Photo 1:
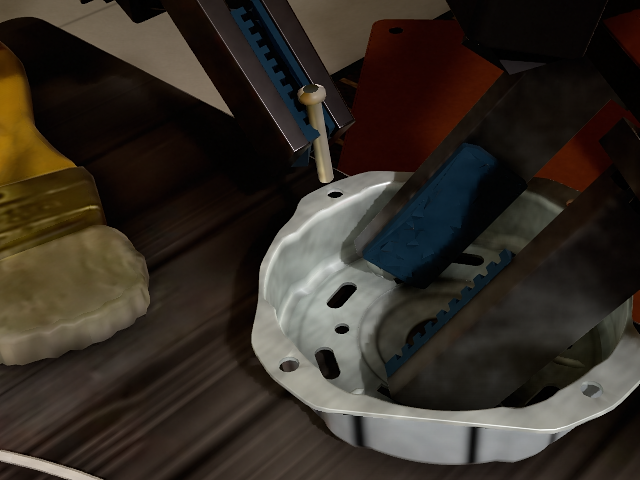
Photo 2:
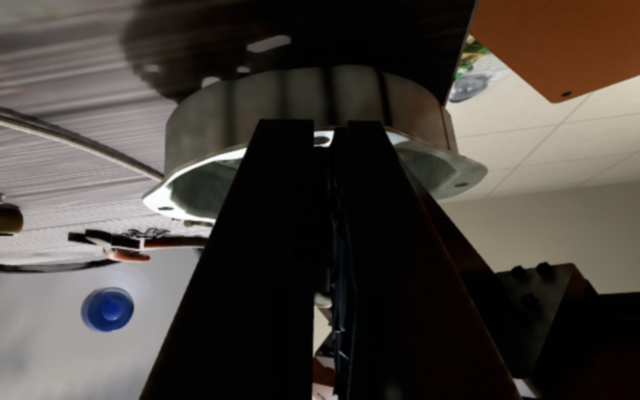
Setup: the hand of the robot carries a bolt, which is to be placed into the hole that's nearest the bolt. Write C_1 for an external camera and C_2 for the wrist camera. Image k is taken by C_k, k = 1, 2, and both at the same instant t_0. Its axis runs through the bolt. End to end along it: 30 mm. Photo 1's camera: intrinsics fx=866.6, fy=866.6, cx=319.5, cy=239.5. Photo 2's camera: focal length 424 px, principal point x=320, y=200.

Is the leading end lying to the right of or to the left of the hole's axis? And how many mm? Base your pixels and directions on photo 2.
Left, 0.2 mm

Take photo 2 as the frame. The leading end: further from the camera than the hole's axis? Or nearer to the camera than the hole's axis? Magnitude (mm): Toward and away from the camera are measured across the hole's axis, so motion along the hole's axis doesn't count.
Nearer, 3.3 mm

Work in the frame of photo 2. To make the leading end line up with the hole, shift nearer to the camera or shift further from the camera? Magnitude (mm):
Further, 3.3 mm

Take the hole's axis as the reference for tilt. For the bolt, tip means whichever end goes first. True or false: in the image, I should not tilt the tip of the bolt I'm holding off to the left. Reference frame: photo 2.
False

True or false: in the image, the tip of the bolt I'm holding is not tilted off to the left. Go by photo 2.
True

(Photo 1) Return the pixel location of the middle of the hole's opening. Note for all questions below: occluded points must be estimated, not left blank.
x=335, y=193

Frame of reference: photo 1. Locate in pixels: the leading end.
x=326, y=179

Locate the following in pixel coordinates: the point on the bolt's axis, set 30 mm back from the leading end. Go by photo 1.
x=310, y=89

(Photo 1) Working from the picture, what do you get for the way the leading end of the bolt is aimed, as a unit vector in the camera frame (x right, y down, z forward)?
[0.14, 0.73, 0.67]

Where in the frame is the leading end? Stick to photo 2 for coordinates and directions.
x=318, y=148

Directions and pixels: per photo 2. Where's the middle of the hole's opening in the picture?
x=318, y=140

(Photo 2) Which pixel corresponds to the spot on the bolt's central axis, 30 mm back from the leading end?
x=317, y=306

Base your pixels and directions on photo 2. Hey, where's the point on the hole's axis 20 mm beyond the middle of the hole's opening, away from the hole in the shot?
x=327, y=237

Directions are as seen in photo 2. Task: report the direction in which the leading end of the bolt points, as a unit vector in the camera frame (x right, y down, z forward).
[0.01, -0.97, 0.23]

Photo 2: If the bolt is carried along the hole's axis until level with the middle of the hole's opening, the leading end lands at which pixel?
x=317, y=134

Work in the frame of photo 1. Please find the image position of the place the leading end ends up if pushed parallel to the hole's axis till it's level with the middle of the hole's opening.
x=327, y=188
